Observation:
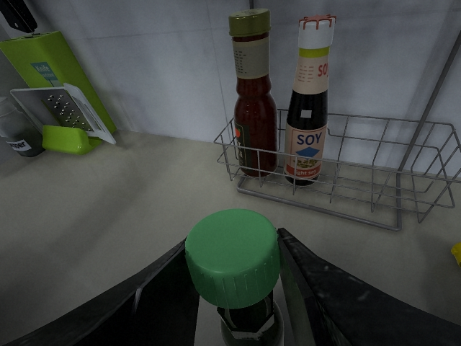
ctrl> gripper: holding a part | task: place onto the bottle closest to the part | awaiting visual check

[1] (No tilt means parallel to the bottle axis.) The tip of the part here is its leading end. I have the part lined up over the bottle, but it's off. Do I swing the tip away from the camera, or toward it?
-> Away from the camera.
